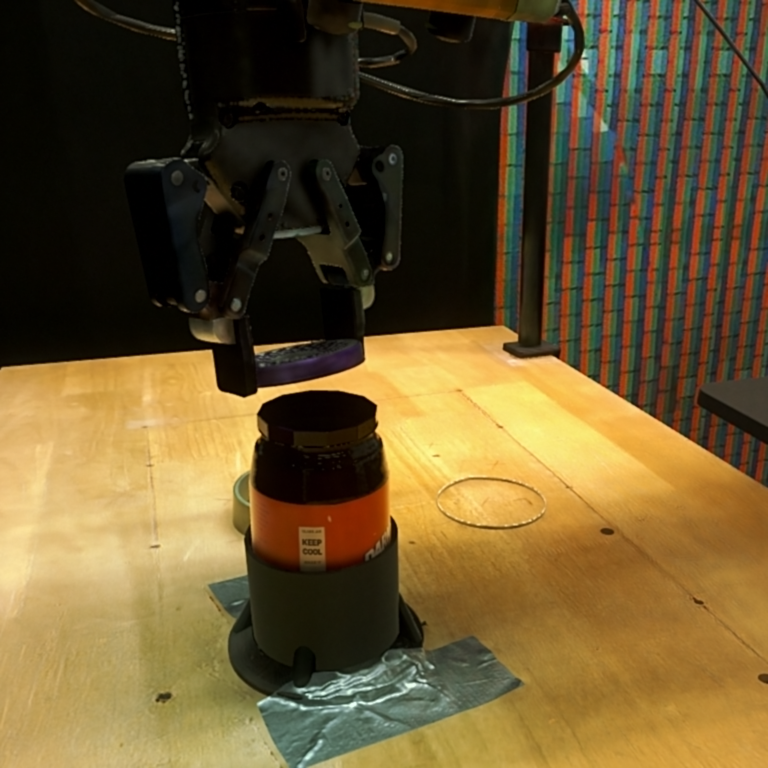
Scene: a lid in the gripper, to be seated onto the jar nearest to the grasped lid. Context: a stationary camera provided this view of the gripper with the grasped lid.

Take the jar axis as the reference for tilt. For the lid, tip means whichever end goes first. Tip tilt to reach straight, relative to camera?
9.3° away from the camera.

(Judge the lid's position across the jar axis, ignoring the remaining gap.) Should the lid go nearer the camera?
No

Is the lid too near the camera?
Yes

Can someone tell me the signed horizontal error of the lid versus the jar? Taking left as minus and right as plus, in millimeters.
-9 mm

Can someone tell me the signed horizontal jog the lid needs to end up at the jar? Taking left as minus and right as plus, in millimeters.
+9 mm

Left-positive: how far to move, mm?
-9 mm

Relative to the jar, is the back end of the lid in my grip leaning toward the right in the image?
No

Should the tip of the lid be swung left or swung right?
It should be swung left.
